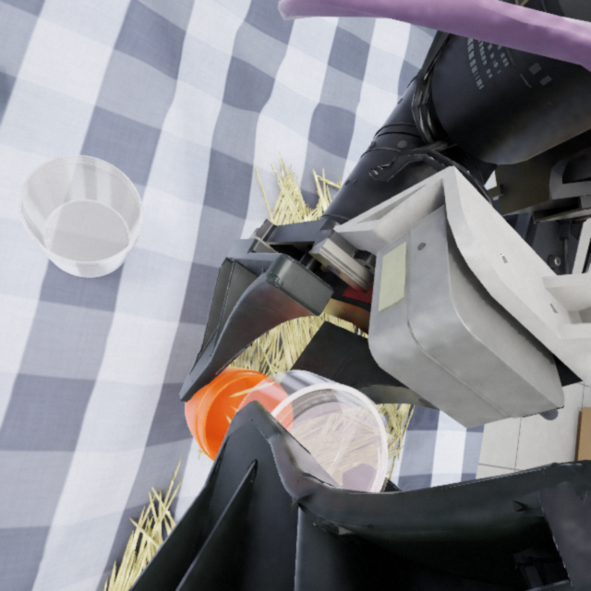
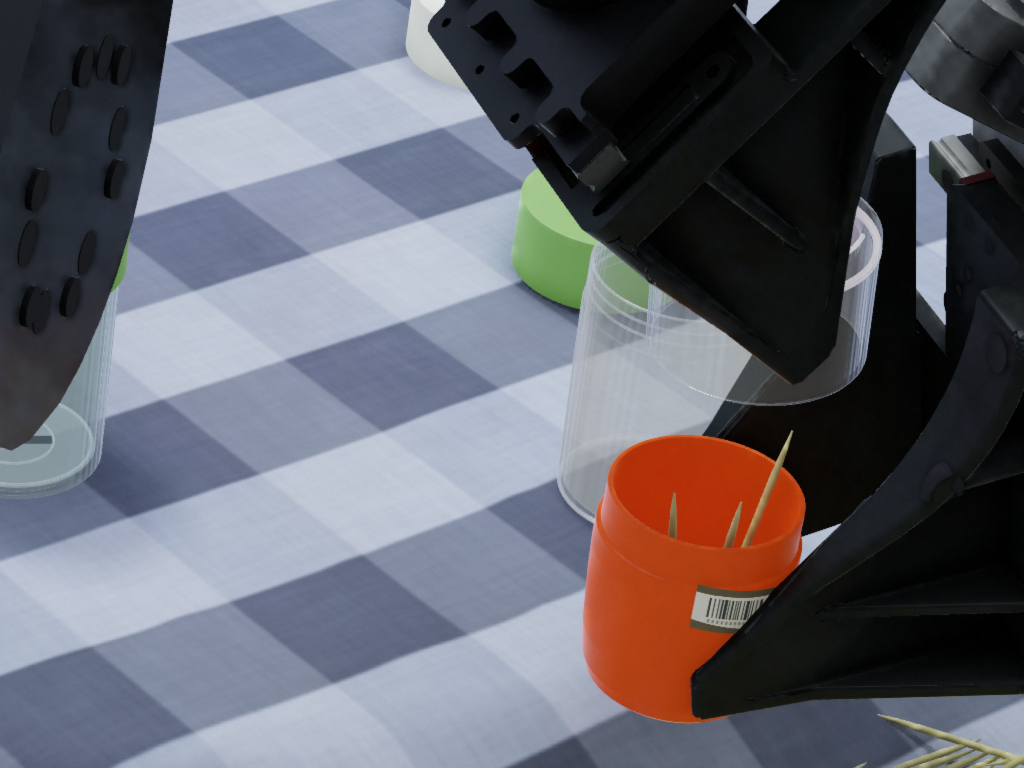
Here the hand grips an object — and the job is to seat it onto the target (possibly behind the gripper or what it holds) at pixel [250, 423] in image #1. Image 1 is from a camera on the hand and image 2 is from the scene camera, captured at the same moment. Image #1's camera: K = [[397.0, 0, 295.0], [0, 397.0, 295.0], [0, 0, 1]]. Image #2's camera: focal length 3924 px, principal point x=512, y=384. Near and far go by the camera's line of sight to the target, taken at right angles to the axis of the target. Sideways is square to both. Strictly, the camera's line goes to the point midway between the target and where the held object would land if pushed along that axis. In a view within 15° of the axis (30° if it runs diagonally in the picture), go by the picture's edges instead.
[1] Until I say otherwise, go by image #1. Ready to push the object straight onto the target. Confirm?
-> No. Swing the object's rear end 5° up in the image, pivoting on its leading end. Move the object 5.1 mm down in the image. Then slide it straight on.
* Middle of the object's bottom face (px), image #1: x=290, y=432
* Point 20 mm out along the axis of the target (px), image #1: x=266, y=433
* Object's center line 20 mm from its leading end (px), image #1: x=313, y=451
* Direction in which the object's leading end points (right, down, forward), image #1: [-0.39, 0.00, 0.92]
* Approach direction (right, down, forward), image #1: [-0.44, 0.06, 0.90]
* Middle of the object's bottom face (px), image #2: x=756, y=344
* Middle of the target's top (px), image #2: x=707, y=490
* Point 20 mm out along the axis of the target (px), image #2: x=721, y=416
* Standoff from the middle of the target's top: 38.1 mm
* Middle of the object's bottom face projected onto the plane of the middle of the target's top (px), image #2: x=727, y=487
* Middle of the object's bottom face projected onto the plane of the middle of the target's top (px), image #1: x=255, y=412
